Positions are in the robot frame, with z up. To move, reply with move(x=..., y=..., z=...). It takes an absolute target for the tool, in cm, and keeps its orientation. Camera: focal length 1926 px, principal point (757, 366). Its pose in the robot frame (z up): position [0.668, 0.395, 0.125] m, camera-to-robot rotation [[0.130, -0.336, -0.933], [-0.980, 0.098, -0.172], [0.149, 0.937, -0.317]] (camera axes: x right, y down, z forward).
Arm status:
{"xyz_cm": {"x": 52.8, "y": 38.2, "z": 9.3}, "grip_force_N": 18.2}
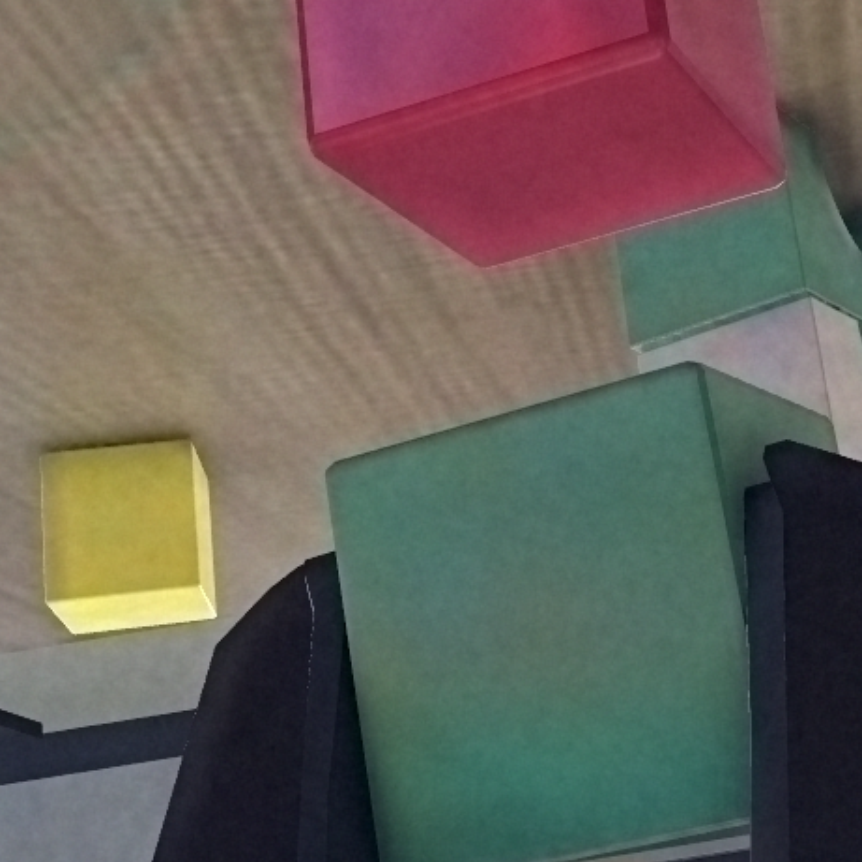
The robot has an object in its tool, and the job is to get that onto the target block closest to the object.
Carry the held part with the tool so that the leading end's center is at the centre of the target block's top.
move(x=52.8, y=38.2, z=7.1)

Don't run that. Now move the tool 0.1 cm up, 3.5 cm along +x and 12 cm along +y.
move(x=56.3, y=50.2, z=9.4)

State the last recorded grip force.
18.2 N
